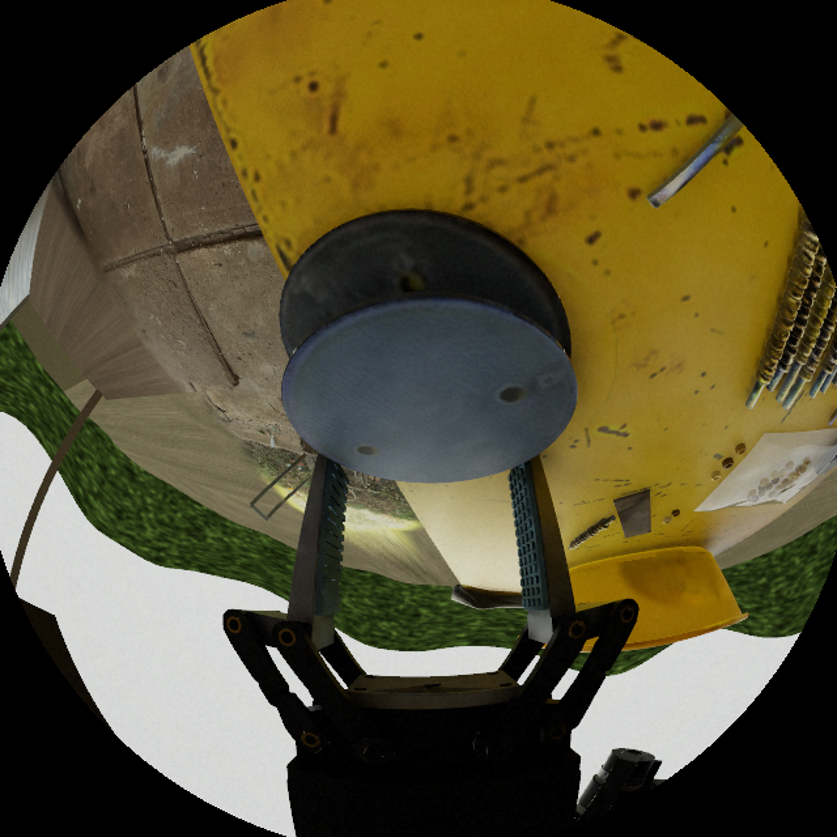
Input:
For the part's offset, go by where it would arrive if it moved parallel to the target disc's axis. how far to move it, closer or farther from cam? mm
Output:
closer, 11.9 mm
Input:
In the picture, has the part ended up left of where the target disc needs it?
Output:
No
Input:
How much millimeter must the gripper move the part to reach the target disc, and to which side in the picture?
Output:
8.1 mm to the left
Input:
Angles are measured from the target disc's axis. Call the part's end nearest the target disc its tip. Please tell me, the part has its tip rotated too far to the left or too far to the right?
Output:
Too far to the left.
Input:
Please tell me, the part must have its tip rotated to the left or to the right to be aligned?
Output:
To the right.
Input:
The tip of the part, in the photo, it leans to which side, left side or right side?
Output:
left
